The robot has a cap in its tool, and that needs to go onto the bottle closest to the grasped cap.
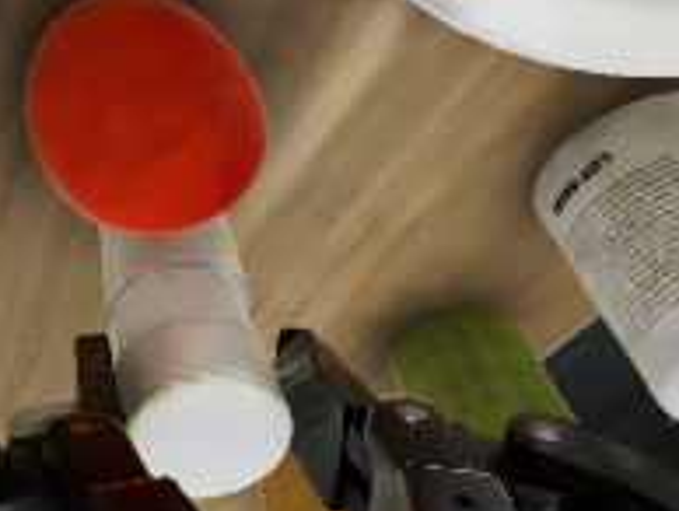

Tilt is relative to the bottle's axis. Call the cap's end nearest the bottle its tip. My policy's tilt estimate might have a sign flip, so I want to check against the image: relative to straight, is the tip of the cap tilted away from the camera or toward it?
The tip is tilted away from the camera.
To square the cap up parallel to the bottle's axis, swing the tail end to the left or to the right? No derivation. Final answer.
Left
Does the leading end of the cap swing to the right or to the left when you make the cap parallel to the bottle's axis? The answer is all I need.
Right
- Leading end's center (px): [190, 373]
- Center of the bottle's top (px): [187, 356]
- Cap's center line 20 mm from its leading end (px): [209, 444]
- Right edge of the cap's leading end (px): [269, 357]
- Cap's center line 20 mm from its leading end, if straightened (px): [206, 459]
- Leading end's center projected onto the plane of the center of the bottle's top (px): [186, 351]
